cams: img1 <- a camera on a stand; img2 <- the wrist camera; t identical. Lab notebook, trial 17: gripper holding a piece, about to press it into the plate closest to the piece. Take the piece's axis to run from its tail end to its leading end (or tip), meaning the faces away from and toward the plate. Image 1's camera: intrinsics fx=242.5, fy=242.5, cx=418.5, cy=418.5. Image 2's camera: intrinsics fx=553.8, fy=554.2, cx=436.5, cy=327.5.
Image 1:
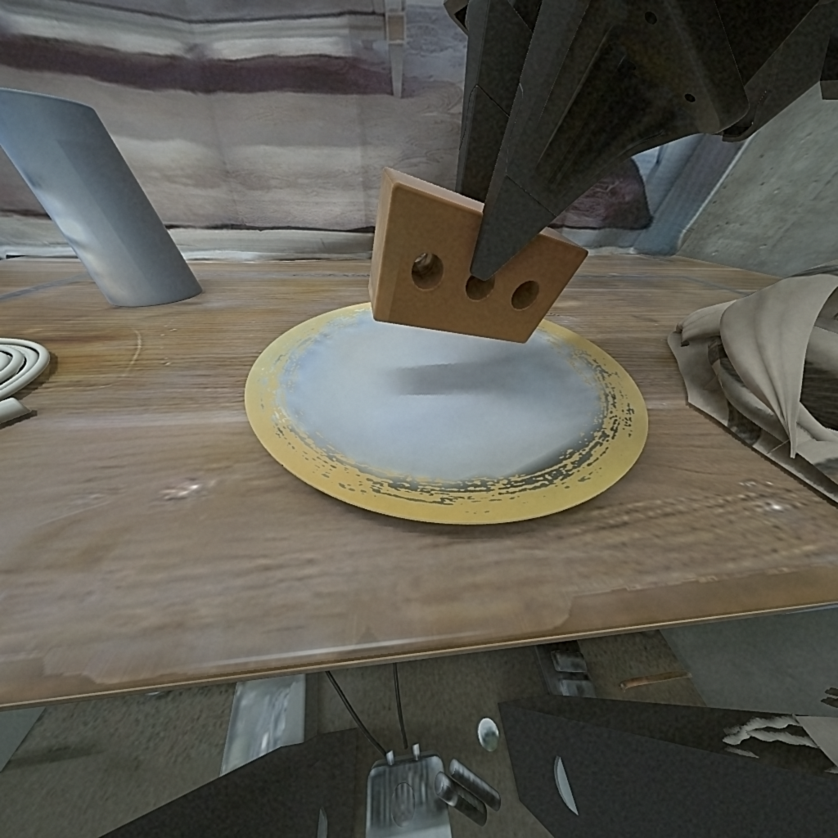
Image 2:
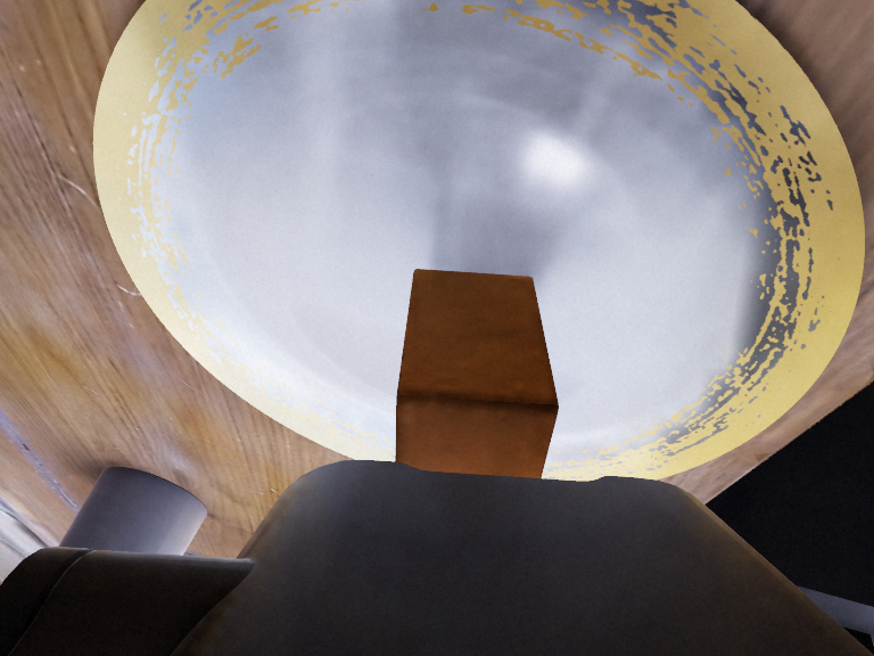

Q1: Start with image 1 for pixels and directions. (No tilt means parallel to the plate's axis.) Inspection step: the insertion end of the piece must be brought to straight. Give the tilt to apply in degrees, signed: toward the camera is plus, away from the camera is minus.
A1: 5.2°

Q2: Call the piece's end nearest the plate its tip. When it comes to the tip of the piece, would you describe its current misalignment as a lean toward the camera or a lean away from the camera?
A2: Away

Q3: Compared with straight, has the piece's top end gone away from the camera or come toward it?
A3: Toward

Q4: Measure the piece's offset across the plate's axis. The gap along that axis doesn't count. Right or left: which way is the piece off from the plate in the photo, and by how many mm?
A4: Right, 4 mm

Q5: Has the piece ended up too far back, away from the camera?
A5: No

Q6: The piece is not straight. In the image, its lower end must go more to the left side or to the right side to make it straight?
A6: right

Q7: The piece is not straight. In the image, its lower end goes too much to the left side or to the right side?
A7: left

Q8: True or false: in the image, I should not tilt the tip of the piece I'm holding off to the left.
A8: True
